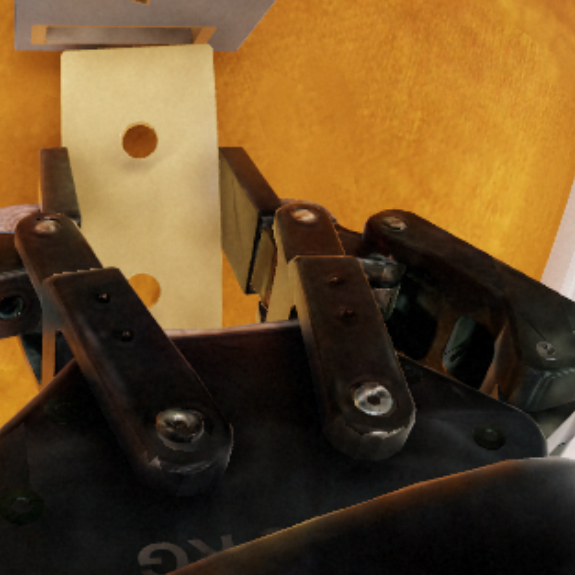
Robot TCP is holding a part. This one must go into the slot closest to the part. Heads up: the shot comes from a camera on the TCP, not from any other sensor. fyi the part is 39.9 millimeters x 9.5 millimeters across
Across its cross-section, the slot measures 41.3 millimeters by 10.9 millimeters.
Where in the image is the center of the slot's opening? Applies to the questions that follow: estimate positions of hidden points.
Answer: (123, 35)

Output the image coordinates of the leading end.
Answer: (136, 51)

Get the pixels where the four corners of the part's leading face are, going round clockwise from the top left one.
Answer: (60, 50), (211, 42), (209, 52), (65, 60)

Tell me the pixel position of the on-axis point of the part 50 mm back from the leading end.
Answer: (141, 241)

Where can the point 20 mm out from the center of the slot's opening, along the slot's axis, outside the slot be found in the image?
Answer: (127, 107)

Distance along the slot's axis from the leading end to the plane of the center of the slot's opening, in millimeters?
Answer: 3.6 mm

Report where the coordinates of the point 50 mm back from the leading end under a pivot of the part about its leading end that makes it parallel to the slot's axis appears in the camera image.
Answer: (146, 240)

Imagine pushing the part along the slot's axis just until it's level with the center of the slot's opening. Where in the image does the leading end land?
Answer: (135, 39)

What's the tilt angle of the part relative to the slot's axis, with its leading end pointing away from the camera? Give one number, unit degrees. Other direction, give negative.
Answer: -6.2

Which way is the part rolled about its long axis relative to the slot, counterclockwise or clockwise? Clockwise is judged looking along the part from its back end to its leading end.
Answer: counterclockwise

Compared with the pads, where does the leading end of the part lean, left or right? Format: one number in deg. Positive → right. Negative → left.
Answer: 0.1

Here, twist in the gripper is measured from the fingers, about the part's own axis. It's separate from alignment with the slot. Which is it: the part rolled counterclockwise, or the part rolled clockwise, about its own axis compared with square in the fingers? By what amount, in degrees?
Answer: counterclockwise, 12.1°

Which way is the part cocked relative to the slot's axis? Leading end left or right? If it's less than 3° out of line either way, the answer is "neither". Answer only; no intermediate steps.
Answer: neither

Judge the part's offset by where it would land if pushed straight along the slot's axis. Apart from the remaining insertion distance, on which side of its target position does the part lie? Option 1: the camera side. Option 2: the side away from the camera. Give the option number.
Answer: 2

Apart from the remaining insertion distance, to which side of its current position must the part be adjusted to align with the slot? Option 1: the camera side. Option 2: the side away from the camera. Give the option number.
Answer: 1

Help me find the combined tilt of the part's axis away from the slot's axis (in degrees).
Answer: 6.3°
